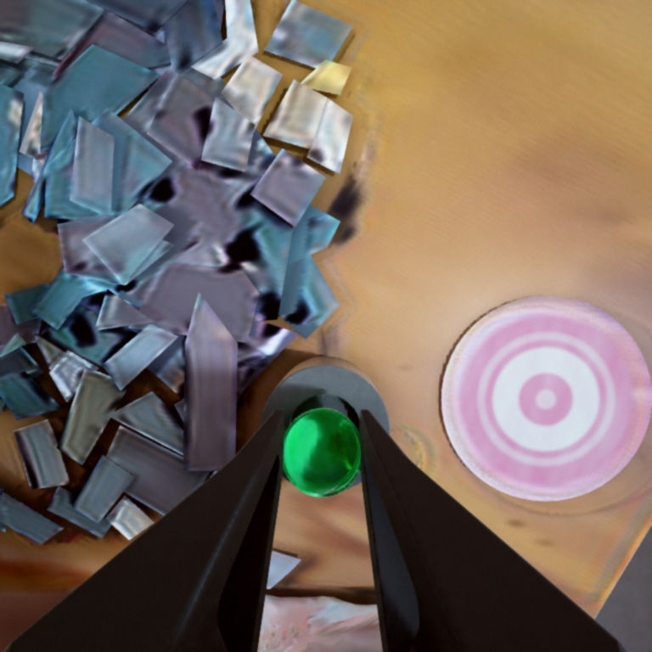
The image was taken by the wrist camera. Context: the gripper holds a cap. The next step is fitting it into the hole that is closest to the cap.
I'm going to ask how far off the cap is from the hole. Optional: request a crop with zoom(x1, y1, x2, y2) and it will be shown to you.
zoom(220, 340, 380, 500)
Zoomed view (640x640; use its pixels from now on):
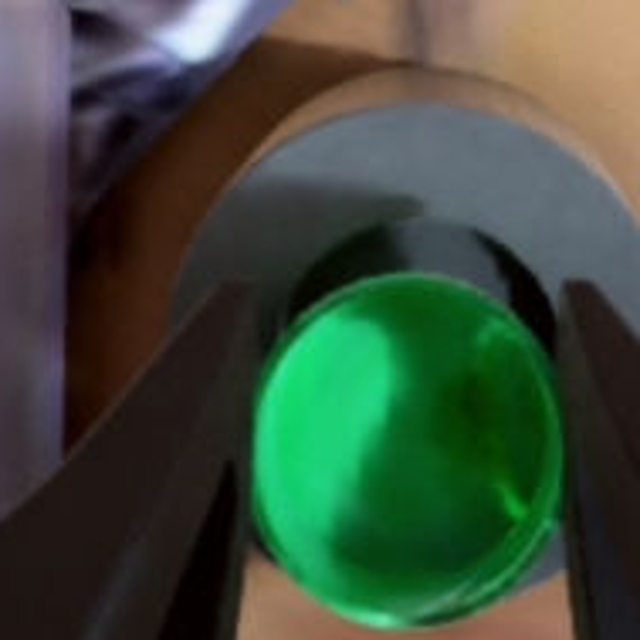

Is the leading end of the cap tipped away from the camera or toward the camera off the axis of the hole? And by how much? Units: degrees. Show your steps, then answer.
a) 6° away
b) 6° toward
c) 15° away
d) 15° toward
Leading end at [411, 426]
10 mm back along its center line: [407, 444]
If it were straight, that would be at [407, 474]
The difference has a component of 28.0 px toward the camera
At about 10.85 px/mm, that's 28.0 / 10.85 = 2.6 mm
Its tail end leans asin(2.6 / 10) = 15° that way, so its leading end points away from the camera
Final answer: c

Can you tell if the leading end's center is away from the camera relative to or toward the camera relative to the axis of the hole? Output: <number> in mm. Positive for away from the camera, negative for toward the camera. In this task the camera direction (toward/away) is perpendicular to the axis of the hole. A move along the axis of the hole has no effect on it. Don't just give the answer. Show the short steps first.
Leading end at [411, 426], hole at [419, 360]
Gap along the axis ≈ 10.7 mm
Pushed straight in, it lands at [414, 382]
Its miss has a component of 22.2 px away from the camera
Scale that way ≈ 9.1 px/mm
Offset = 22.2 / 9.1 = 2.4 mm
Final answer: 2.4

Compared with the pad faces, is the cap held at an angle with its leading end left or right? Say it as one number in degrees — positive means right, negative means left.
2
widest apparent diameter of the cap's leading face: 316 px
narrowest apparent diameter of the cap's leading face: 294 px
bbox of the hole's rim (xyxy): [276, 218, 562, 502]
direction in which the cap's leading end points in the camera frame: [0.02, 0.23, 0.97]
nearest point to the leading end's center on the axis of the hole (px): [416, 402]
